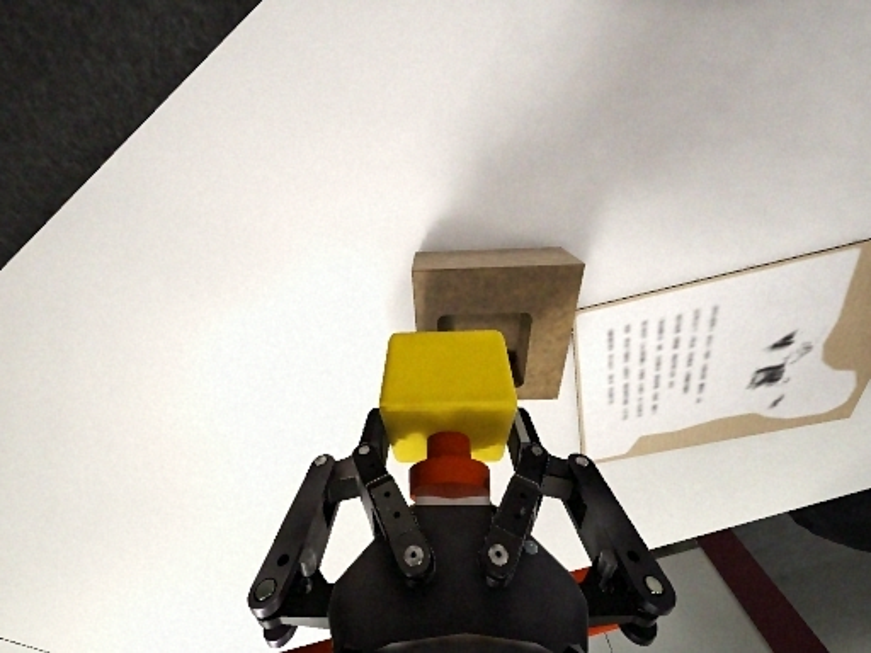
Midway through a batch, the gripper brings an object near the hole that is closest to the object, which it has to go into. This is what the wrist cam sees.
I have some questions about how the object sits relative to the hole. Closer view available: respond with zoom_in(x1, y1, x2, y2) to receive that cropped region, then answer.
zoom_in(300, 190, 610, 500)
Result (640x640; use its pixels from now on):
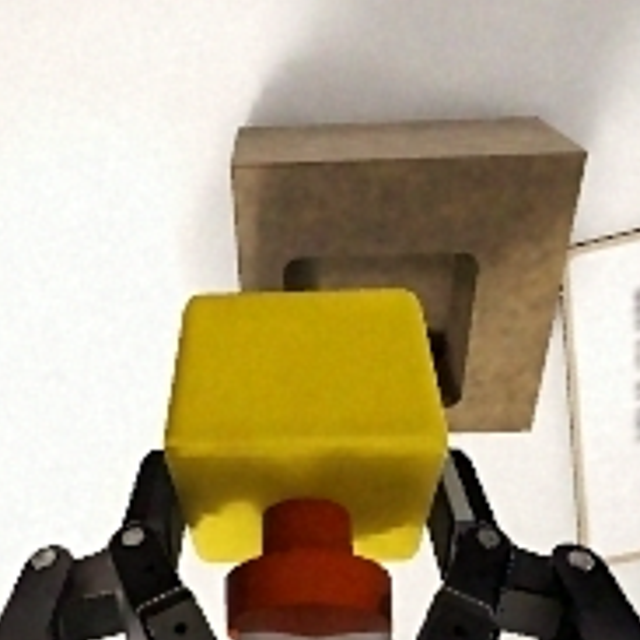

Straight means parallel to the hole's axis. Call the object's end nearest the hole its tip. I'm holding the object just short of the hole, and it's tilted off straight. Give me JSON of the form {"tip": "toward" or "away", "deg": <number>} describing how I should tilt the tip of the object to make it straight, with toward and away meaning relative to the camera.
{"tip": "away", "deg": 16}

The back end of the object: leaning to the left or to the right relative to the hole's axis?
Left

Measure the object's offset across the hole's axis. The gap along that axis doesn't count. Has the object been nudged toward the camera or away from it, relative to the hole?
Toward it

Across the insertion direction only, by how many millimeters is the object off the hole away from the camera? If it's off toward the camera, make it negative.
-18.2 mm
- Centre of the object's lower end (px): (301, 357)
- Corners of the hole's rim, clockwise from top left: (282, 258), (480, 252), (460, 407), (288, 412)
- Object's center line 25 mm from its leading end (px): (303, 422)
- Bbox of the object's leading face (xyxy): [190, 285, 411, 414]
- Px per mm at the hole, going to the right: 2.6
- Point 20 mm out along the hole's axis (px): (385, 369)
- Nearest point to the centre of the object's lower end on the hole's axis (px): (390, 388)
